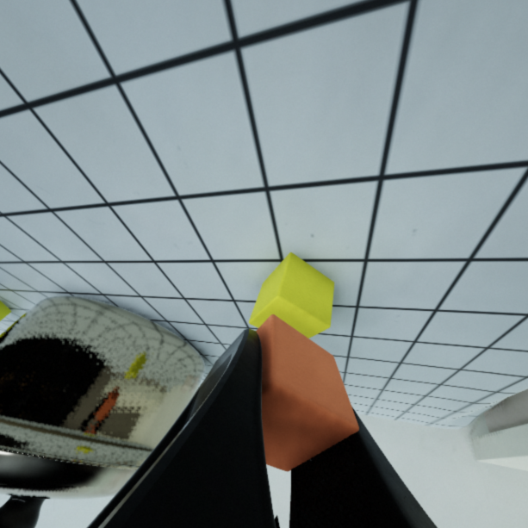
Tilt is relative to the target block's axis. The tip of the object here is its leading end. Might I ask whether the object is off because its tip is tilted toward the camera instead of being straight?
No
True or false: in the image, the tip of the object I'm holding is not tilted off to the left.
False
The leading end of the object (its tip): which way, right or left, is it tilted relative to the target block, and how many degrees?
Left, 10°
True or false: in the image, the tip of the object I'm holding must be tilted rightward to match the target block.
True
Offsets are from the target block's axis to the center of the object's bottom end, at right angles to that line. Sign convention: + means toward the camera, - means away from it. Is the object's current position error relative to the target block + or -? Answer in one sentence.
The error is +.
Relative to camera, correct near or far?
Far
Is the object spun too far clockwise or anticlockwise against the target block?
clockwise
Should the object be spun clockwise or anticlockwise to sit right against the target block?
anticlockwise
